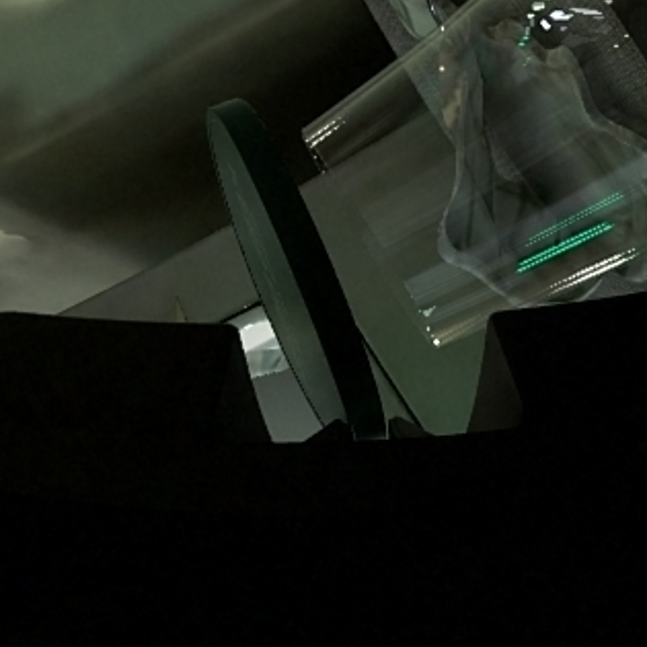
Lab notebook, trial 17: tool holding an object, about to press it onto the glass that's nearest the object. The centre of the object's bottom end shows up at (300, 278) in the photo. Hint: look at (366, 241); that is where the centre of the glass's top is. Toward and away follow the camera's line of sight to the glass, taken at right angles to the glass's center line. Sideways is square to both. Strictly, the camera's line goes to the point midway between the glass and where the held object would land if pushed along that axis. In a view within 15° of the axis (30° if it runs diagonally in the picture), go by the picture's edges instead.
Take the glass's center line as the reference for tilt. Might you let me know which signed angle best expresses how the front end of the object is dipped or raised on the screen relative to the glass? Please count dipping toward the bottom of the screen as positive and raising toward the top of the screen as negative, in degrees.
+9°
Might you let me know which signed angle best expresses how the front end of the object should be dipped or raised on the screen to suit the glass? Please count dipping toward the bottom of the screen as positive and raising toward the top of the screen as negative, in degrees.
-9°
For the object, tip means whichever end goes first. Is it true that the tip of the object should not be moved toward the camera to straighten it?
No
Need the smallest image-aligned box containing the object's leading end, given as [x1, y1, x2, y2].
[232, 98, 387, 449]
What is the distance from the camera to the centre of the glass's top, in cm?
20.9 cm
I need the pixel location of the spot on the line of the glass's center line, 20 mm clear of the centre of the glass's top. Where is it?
(301, 278)
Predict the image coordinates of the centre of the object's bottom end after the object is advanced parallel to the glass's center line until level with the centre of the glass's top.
(371, 237)
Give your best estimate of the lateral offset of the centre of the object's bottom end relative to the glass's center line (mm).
31
